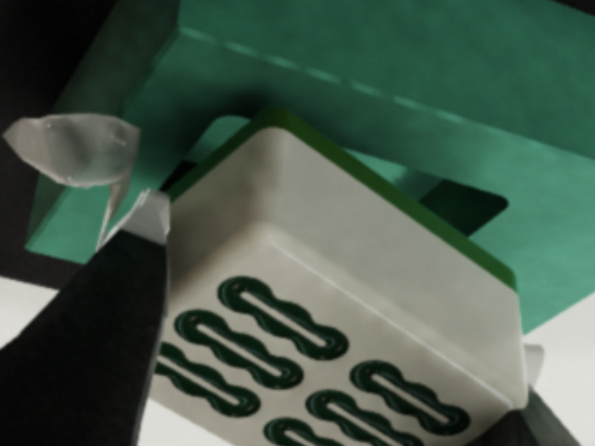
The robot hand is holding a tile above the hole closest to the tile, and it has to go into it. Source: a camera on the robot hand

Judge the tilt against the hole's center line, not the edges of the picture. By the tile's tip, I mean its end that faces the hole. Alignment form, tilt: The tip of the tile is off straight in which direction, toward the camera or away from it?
The tip is off straight by 16° away from the camera.

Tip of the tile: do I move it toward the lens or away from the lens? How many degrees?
Toward the lens, 16°

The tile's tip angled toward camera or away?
away

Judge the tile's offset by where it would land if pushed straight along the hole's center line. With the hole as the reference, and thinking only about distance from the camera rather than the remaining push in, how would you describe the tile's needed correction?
Further from the camera

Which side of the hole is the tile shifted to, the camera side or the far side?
The camera side, 7 mm.

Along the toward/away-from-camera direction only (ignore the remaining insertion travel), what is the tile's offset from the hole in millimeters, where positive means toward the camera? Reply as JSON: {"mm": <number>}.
{"mm": 7}

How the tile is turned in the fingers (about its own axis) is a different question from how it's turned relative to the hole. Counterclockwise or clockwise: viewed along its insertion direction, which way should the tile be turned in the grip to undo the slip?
It should be turned counterclockwise in the grip.

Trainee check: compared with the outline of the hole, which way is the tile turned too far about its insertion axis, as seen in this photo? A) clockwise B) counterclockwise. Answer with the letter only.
A

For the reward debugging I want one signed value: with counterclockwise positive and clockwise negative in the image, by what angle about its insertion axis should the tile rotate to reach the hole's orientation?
14°

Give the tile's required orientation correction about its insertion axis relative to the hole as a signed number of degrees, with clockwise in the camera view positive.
-14°
